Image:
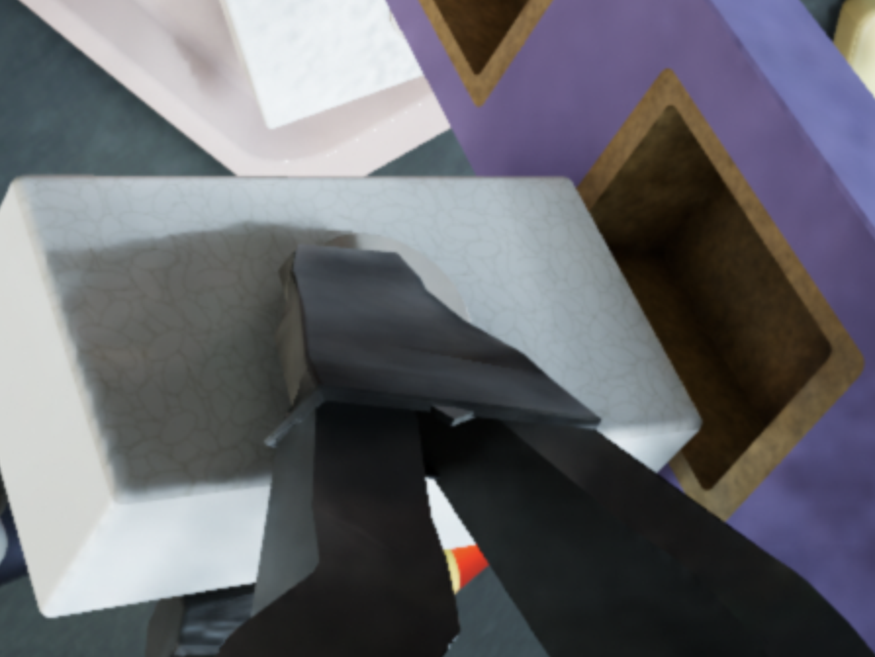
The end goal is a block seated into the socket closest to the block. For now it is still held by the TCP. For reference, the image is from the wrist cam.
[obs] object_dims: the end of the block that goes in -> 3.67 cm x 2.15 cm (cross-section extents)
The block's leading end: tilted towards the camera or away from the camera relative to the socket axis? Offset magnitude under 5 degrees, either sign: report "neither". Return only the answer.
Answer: neither
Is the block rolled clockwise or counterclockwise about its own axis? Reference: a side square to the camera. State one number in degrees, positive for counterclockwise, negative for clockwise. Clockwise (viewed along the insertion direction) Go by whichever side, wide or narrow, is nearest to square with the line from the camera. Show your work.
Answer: Across its leading end, its midline runs from (529, 227) to (658, 476)
Square to the camera, that would run from (577, 195) to (604, 499)
So it's rolled about 32° counterclockwise
Answer: 32
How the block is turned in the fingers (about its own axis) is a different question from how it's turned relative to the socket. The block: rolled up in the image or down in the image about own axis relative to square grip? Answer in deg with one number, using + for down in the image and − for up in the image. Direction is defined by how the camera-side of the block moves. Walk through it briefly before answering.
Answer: Across its leading end, its midline runs from (529, 227) to (658, 476)
Square in the fingers, that would run from (521, 239) to (668, 464)
So it's rolled about 7° down in the image
Answer: 7
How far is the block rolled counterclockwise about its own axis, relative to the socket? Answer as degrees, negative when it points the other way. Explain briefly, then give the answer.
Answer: Across its leading end, its midline runs from (529, 227) to (658, 476)
Matched to the socket, that would run from (522, 236) to (666, 467)
So it's rolled about 6° clockwise
Answer: -6
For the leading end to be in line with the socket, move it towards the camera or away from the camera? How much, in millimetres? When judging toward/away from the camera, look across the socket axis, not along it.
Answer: Towards, 12.7 mm
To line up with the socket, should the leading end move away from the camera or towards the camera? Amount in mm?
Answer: Towards, 12.7 mm
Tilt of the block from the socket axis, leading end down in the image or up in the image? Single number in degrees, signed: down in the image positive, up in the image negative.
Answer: -7
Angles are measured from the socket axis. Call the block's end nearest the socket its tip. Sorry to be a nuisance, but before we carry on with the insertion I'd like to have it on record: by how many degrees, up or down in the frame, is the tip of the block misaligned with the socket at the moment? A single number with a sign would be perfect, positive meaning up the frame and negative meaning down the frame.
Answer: +7°
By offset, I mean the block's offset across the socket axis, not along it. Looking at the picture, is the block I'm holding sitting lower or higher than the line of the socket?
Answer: lower
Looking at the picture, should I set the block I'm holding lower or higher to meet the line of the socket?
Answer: higher
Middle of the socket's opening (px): (687, 291)
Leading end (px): (591, 345)
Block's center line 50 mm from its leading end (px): (221, 376)
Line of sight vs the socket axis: 46 degrees
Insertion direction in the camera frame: [0.78, 0.13, 0.61]
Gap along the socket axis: 3.0 mm
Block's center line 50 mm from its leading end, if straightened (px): (222, 317)
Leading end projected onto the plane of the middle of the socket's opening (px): (609, 347)
